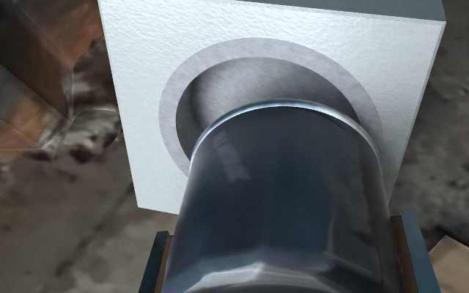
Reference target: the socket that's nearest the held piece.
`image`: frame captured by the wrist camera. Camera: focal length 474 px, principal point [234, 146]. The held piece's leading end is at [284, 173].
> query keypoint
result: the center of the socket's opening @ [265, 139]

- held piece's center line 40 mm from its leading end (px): [281, 264]
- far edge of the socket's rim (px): [251, 201]
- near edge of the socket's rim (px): [283, 59]
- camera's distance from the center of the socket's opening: 17.3 cm
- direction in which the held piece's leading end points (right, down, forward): [0.10, -0.63, 0.77]
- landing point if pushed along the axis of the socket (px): [286, 160]
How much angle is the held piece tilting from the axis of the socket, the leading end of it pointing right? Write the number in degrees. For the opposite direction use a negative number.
-7
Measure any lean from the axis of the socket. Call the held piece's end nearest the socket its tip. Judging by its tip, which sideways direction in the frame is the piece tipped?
Left
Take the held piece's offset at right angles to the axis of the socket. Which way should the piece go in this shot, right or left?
It should go left.
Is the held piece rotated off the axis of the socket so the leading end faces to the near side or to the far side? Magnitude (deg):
far side, 3 degrees
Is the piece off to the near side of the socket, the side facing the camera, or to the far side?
far
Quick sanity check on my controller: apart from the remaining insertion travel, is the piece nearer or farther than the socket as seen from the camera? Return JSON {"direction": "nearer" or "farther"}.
{"direction": "farther"}
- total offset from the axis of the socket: 12 mm
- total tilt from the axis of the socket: 8 degrees
